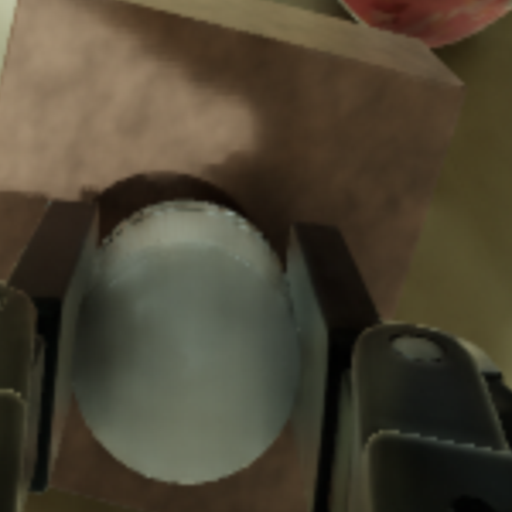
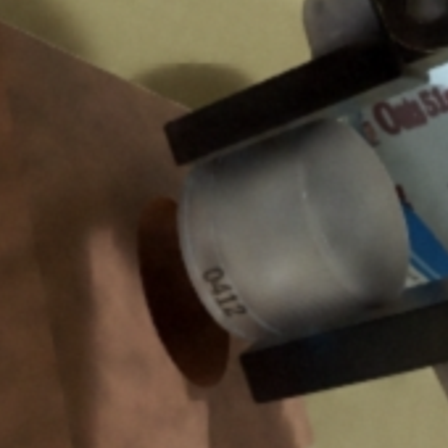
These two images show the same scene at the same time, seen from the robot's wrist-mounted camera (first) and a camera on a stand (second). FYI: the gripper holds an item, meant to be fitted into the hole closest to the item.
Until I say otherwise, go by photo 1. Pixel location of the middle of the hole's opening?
(164, 264)

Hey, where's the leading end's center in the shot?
(185, 308)

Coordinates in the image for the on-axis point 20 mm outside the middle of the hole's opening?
(155, 336)

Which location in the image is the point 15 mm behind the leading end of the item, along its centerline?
(185, 339)

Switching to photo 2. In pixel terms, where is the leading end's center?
(241, 245)

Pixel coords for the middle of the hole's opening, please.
(186, 287)

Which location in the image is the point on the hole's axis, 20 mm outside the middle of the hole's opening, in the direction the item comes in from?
(293, 255)

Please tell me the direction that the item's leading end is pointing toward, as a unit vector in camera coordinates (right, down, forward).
[-0.72, 0.37, 0.58]

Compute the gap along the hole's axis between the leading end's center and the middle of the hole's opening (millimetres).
12.0

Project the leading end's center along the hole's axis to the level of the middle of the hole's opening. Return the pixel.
(180, 265)

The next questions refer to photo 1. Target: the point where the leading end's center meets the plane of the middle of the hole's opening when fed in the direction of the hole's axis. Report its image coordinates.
(188, 267)

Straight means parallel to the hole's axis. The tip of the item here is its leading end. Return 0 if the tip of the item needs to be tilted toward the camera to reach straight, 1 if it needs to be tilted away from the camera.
0
